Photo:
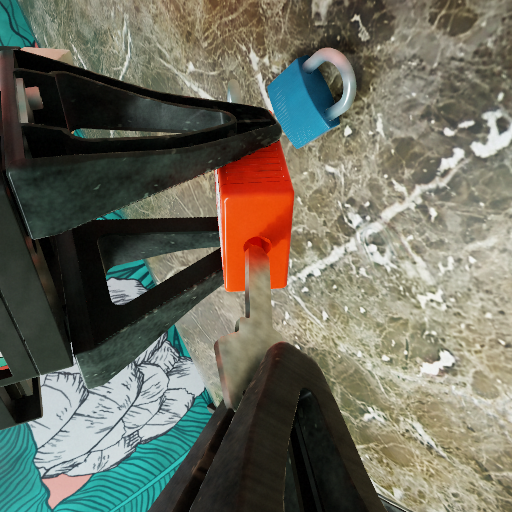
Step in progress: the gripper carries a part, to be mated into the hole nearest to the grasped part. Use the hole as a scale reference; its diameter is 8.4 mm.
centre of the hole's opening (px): (257, 246)
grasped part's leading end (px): (257, 248)
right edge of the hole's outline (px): (271, 244)
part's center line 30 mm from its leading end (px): (258, 328)
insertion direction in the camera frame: [-0.11, -0.69, 0.72]
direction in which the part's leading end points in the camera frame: [-0.01, -0.68, 0.73]
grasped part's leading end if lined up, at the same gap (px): (257, 248)
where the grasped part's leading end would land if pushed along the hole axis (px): (256, 246)
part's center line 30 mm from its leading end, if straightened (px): (271, 329)

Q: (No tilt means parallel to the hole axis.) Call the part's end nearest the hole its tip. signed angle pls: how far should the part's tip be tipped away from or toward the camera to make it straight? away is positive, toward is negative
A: -1.8°

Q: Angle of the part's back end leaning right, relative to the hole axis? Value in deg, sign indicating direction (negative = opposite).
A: -5.6

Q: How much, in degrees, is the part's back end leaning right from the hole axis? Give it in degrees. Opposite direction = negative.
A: -5.6
